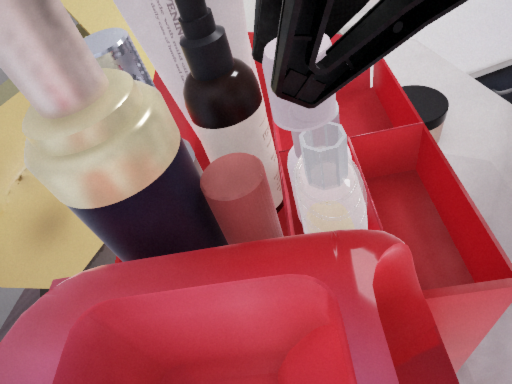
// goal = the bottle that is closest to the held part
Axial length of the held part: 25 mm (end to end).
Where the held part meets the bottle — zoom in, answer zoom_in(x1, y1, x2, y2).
zoom_in(250, 80, 390, 220)
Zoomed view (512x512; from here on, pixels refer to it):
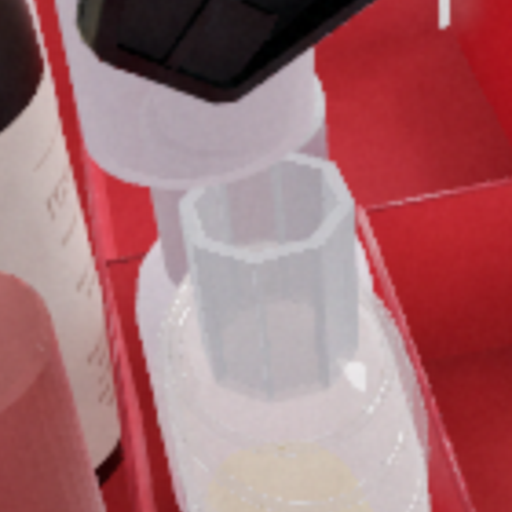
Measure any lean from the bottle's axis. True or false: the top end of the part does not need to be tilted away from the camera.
True
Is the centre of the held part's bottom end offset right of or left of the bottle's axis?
left
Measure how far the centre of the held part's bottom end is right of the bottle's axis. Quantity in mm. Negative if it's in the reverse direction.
-5.3
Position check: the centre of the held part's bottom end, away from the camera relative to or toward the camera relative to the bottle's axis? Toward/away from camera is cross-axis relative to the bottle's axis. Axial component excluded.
away
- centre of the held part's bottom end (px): (196, 118)
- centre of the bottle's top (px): (264, 203)
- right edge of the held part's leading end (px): (314, 102)
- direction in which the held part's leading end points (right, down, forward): [0.19, 0.68, 0.71]
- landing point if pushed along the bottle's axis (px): (208, 199)
